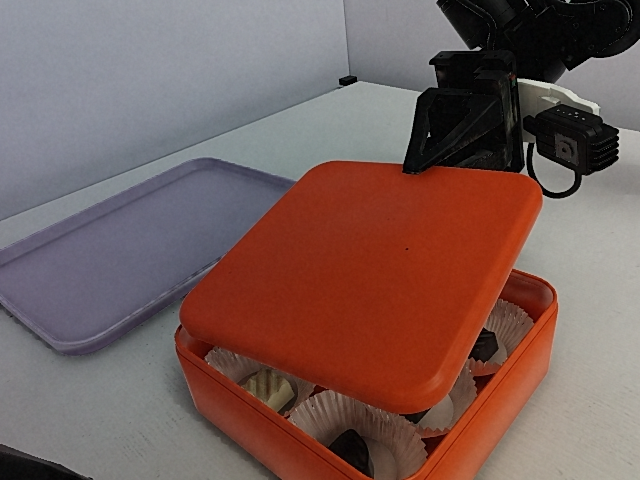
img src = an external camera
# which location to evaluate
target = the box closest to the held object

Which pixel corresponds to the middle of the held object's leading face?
(360, 257)
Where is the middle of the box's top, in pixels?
(362, 310)
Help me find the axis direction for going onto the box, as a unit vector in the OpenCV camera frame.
[0.12, 0.84, 0.53]
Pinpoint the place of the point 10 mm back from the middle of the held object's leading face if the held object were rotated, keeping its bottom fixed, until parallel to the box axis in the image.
(359, 244)
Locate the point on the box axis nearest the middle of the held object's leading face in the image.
(359, 280)
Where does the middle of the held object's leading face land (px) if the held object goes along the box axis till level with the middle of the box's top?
(363, 286)
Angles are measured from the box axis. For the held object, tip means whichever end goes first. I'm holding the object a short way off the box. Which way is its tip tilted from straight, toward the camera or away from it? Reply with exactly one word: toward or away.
away
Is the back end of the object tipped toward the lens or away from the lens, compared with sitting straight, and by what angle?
Toward the lens, 5°
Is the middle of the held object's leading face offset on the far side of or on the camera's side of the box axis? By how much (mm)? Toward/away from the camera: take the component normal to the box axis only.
Far side, 25 mm
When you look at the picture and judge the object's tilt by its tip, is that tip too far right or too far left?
The tip is too far right.
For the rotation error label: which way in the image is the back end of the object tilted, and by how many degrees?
Left, 10°
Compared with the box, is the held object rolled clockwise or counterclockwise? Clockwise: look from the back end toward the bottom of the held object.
Counterclockwise
